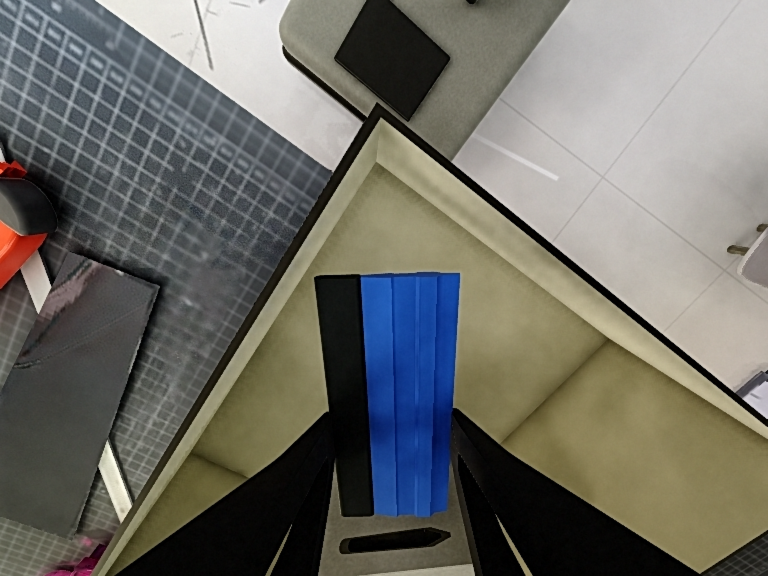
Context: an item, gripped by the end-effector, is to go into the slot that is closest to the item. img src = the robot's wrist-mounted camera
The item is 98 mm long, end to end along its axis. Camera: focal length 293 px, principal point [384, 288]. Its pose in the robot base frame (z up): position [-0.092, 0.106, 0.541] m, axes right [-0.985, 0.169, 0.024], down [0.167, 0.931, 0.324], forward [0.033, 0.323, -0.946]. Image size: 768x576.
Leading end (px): [393, 510]
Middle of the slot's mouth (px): [394, 540]
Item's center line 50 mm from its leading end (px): [390, 408]
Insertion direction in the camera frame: [0.17, 0.93, 0.32]
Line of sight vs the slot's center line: 31°
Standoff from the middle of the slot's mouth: 33 mm
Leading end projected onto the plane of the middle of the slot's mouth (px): [405, 561]
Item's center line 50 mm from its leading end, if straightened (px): [370, 410]
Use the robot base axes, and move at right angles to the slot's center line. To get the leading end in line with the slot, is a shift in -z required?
Yes
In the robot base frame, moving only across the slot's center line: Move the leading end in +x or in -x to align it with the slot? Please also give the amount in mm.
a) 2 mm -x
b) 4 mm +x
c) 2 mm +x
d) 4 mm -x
b
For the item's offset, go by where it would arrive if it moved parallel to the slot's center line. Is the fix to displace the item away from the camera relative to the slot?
Yes
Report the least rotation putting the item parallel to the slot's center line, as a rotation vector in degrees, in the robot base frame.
[0, 0, 8]
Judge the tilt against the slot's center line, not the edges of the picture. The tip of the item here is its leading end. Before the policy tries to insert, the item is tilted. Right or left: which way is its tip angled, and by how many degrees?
Left, 8 degrees
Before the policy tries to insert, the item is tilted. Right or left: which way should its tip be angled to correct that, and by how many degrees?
Right, 8 degrees
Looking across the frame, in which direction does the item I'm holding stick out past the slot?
To the right.
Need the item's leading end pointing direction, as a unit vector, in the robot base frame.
[0.14, 0.99, 0.00]
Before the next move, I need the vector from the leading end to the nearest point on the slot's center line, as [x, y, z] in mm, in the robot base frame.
[4.3, 0.0, -8.5]
